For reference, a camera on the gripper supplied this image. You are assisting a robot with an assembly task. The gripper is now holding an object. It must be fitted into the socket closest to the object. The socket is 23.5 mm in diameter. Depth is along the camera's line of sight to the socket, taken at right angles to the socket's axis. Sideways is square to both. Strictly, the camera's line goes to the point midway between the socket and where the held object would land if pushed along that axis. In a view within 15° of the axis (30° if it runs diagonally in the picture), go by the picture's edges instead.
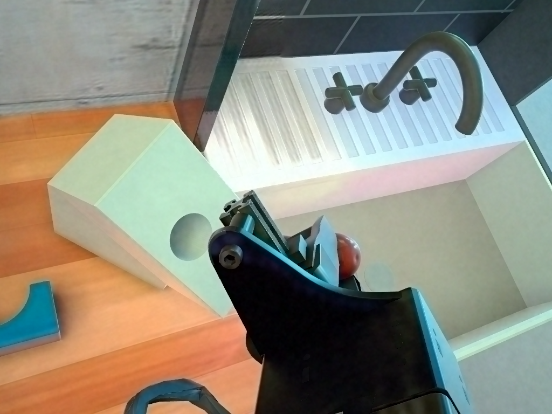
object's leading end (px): (218, 245)
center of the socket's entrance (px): (191, 237)
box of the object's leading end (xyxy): [205, 228, 230, 263]
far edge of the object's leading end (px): (229, 251)
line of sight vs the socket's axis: 35°
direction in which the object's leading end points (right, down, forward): [-0.79, -0.02, 0.61]
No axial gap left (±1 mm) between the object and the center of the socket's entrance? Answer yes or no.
no
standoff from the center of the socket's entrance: 13.7 mm
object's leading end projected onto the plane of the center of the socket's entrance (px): (202, 239)
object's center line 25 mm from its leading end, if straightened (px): (251, 259)
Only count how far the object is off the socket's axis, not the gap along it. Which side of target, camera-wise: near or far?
Far.
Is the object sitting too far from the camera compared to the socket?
Yes
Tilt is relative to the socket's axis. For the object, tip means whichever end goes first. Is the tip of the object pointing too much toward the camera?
Yes
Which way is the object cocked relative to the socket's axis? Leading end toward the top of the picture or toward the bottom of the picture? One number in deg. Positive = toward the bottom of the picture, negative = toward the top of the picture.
12
